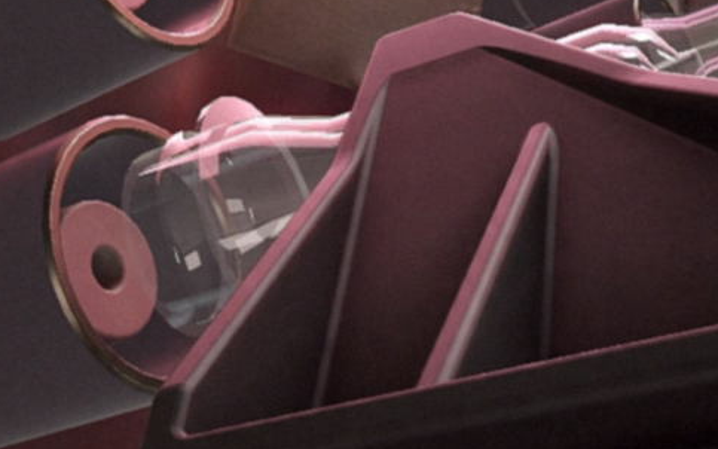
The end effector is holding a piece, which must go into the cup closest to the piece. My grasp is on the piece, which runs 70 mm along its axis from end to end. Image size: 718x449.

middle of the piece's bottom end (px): (177, 243)
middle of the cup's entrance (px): (155, 251)
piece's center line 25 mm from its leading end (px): (345, 185)
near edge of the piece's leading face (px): (130, 261)
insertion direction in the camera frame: [-0.78, 0.32, 0.54]
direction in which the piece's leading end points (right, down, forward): [-0.87, 0.33, 0.38]
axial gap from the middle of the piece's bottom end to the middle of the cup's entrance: 5.5 mm
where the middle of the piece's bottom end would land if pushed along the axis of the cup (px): (146, 254)
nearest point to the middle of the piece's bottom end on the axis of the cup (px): (186, 240)
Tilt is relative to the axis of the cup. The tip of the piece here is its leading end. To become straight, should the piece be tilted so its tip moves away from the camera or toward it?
It should be tilted so its tip moves away from the camera.
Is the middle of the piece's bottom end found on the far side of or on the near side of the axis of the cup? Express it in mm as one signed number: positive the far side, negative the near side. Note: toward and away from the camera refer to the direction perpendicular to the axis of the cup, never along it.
-2.0
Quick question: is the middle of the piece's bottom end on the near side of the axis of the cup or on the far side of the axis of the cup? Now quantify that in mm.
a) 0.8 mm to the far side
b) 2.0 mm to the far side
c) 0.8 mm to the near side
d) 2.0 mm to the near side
d
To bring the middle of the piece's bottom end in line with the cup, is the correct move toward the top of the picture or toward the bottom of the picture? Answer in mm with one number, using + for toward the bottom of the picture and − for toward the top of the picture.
-0.1
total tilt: 10°
